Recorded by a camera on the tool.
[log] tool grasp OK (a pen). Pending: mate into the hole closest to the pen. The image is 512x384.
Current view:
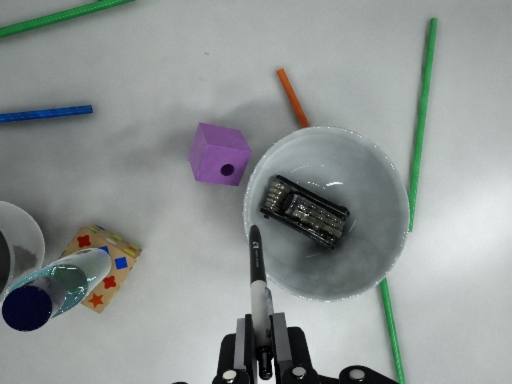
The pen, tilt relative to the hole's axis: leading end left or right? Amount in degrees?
9 deg right
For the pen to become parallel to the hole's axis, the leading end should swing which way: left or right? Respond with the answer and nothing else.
left
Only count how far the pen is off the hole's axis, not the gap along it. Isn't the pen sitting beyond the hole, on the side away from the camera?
Yes
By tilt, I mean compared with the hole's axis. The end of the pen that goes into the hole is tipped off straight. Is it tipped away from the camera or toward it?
away
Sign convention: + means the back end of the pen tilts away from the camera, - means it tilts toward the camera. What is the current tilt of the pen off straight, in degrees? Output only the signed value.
-22
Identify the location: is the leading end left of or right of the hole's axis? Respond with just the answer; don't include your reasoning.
right
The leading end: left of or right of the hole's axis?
right
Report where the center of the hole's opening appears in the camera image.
(227, 170)
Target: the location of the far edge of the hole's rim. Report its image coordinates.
(229, 175)
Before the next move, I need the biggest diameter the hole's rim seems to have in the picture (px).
14
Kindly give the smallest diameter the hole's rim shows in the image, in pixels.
11
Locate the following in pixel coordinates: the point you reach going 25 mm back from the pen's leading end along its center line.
(255, 240)
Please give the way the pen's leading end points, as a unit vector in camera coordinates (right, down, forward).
[-0.04, -0.36, 0.93]
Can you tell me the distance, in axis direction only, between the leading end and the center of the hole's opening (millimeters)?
68
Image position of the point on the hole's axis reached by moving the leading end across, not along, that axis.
(250, 222)
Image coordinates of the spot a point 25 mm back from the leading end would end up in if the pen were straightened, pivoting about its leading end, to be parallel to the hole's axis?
(264, 248)
